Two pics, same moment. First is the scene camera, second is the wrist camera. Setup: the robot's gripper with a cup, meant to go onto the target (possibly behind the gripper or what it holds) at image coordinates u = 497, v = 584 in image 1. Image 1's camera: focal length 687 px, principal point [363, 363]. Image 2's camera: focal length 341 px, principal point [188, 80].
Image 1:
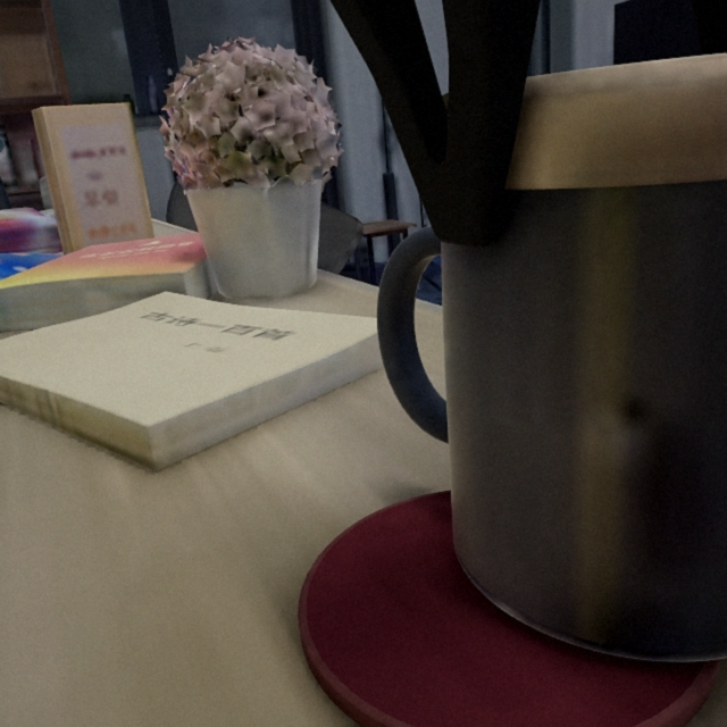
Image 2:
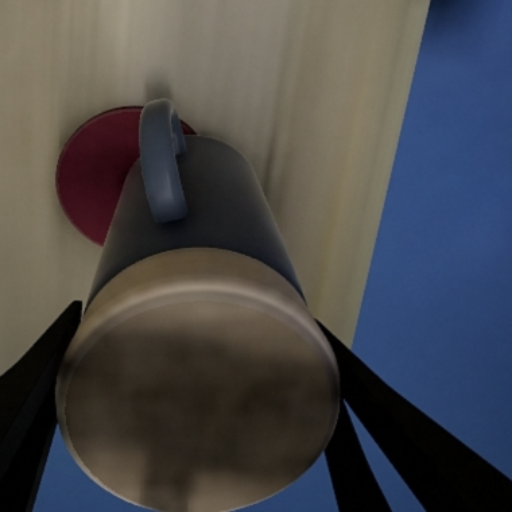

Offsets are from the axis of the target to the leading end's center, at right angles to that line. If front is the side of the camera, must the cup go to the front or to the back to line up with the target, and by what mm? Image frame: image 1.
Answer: To the front, 17.8 mm.
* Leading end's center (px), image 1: [619, 543]
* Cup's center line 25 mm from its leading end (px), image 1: [622, 450]
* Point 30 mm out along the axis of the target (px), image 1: [493, 468]
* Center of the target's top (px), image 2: [136, 185]
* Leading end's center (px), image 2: [191, 200]
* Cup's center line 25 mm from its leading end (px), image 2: [192, 227]
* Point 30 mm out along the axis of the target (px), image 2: [127, 216]
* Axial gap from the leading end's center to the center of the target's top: 1.8 mm
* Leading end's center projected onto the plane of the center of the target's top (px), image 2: [191, 198]
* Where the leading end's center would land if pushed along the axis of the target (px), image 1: [618, 549]
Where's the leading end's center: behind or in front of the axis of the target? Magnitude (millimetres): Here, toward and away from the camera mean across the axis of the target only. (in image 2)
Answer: 5.0 mm behind
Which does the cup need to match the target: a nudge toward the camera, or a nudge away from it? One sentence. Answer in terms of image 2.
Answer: It needs a nudge toward the camera.
